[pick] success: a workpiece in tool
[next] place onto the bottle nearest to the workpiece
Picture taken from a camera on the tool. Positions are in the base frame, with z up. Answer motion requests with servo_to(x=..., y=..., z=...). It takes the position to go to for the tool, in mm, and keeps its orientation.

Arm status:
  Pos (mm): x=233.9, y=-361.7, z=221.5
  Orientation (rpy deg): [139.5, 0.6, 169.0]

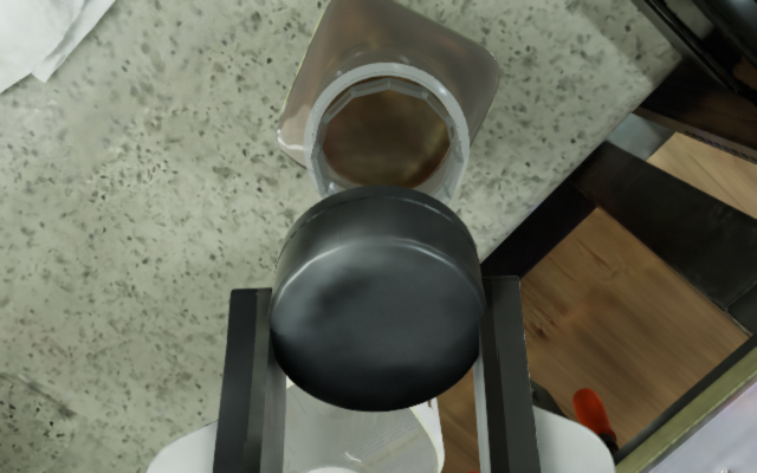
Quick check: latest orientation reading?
[139.5, 0.6, 169.0]

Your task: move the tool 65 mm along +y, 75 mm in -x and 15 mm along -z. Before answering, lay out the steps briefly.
Now at x=233.9, y=-361.7, z=221.5
Move by x=-75.0, y=65.0, z=-15.0
x: 233.9 - 75.0 = 158.9
y: -361.7 + 65.0 = -296.7
z: 221.5 - 15.0 = 206.5
Final answer: servo_to(x=158.9, y=-296.7, z=206.5)
